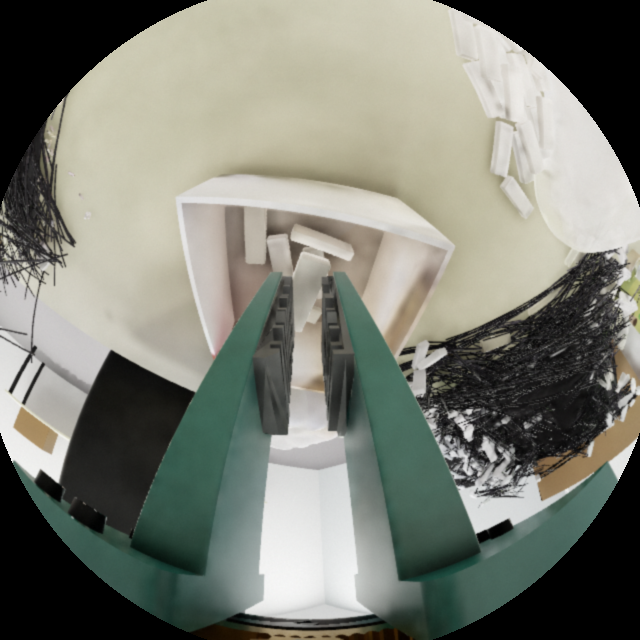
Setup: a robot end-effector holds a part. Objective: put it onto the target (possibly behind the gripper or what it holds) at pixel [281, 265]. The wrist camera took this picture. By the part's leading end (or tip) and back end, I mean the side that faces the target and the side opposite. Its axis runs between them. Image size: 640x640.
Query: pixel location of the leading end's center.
x=301, y=291
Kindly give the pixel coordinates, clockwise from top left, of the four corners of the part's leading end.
x=301, y=249, x=330, y=259, x=301, y=324, x=277, y=318
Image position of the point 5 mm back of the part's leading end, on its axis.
x=301, y=298
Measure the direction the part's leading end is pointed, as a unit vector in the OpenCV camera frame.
[-0.04, -0.65, 0.76]
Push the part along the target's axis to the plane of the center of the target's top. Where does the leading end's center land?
x=303, y=249
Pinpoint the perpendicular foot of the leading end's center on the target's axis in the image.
x=273, y=310
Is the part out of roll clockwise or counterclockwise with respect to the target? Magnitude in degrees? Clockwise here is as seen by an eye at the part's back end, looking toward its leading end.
Clockwise, 25 deg
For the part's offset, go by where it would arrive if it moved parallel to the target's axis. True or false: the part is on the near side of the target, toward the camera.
True
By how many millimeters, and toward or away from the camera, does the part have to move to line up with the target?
11.2 mm away from the camera.
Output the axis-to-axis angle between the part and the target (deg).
2 deg
